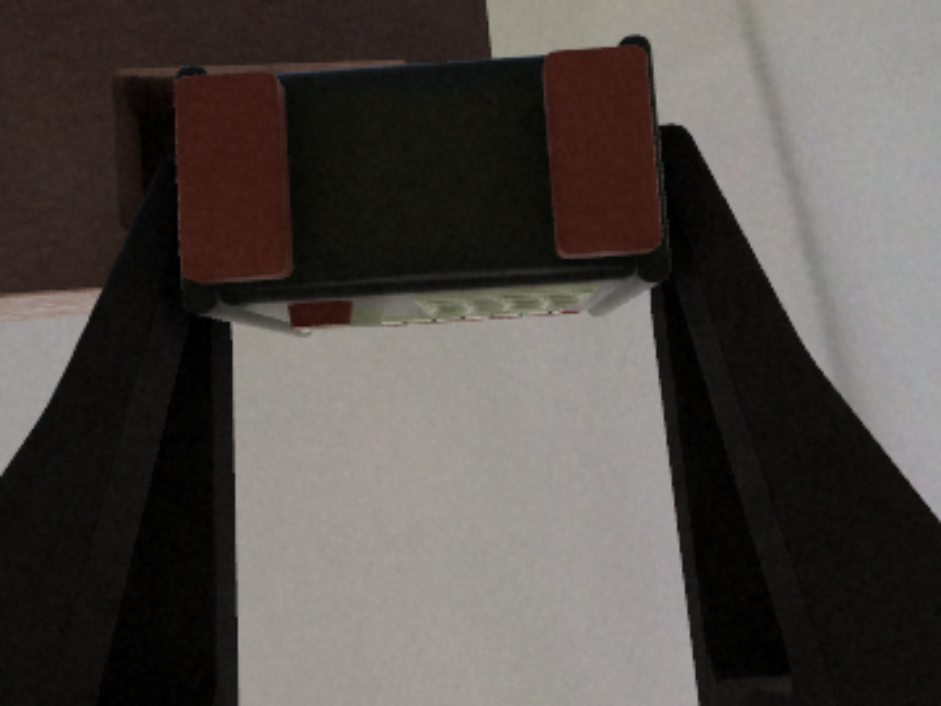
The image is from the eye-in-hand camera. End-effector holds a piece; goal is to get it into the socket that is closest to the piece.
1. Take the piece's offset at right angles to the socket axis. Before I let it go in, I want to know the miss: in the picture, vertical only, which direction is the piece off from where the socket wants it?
Down
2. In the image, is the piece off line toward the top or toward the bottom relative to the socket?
Toward the bottom
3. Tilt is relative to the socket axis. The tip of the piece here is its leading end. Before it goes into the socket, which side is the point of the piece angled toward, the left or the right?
It's angled toward the right.
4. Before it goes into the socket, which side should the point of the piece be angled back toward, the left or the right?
It should be angled back toward the left.
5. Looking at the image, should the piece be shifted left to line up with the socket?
Yes
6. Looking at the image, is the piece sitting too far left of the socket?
No
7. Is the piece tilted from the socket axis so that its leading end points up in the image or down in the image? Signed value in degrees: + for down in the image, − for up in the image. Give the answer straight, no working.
-2.2
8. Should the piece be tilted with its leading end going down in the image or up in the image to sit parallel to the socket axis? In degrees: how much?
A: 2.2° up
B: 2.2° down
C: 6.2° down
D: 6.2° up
B
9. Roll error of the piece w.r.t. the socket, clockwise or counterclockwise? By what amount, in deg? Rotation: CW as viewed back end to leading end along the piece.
clockwise, 1.5°
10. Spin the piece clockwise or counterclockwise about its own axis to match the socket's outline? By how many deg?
counterclockwise, 1.5°
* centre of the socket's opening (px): (269, 141)
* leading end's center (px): (446, 246)
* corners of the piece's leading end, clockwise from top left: (290, 179), (592, 159), (605, 314), (297, 336)
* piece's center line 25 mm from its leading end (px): (437, 222)
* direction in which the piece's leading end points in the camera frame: [0.01, 0.11, 0.99]
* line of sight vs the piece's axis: 7.9°
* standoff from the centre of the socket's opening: 22 mm
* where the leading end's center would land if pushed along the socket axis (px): (429, 266)
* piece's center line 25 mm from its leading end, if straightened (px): (472, 215)
